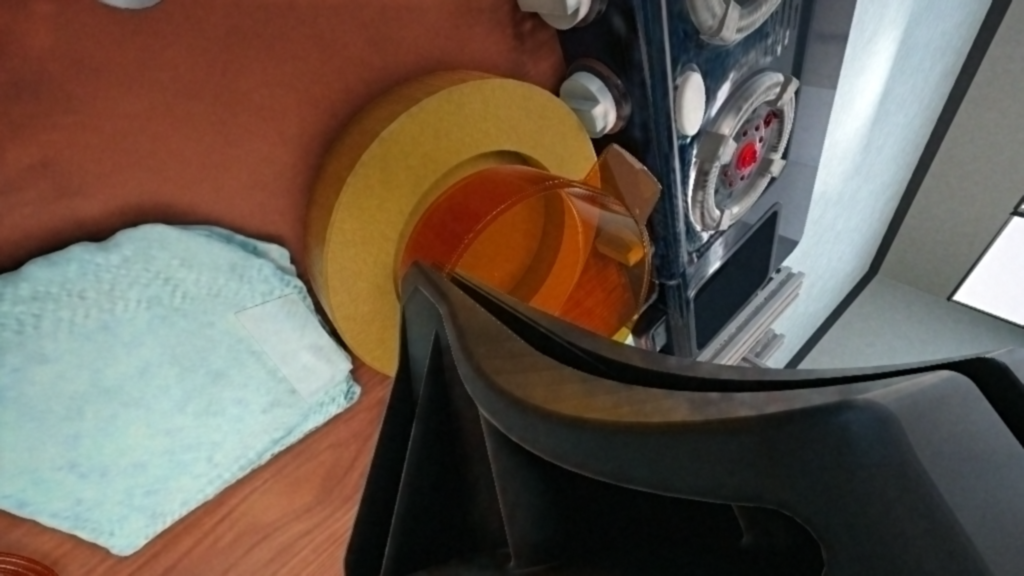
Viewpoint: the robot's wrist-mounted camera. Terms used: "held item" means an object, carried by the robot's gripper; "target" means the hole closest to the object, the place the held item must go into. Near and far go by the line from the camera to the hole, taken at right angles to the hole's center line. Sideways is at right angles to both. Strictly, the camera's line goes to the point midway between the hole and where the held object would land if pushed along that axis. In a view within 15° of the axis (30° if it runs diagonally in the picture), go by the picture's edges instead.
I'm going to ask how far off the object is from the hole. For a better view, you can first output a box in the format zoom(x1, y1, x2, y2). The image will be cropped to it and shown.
zoom(260, 50, 610, 400)
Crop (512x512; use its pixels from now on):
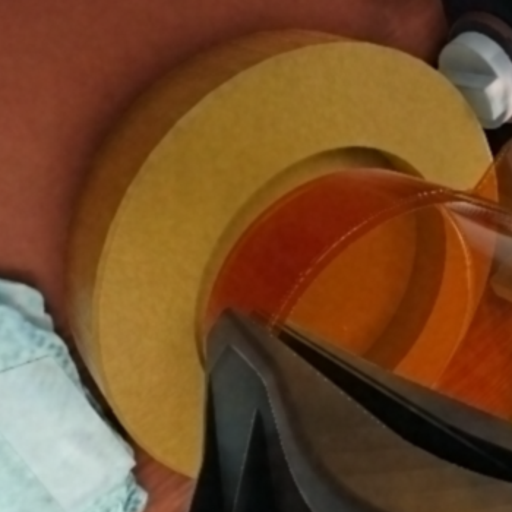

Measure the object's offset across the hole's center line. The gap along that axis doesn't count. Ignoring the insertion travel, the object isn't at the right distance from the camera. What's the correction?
Move it farther from the camera.

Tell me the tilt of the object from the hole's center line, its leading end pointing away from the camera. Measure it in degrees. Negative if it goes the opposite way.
9.2

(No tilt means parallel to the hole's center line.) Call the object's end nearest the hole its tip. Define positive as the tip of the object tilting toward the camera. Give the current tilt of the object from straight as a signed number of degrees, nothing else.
-9.2

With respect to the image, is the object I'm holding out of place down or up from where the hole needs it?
down

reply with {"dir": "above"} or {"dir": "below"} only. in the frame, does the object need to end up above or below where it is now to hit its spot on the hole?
{"dir": "above"}
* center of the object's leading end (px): (352, 322)
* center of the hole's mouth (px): (335, 298)
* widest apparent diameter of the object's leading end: 305 px
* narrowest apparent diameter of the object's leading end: 244 px
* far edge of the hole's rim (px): (408, 352)
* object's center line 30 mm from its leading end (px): (412, 369)
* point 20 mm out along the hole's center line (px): (376, 327)
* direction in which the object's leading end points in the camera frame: [-0.50, -0.41, 0.77]
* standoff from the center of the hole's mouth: 15.2 mm
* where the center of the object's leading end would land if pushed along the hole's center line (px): (322, 299)
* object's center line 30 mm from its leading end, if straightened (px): (423, 376)
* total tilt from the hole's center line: 9.2°
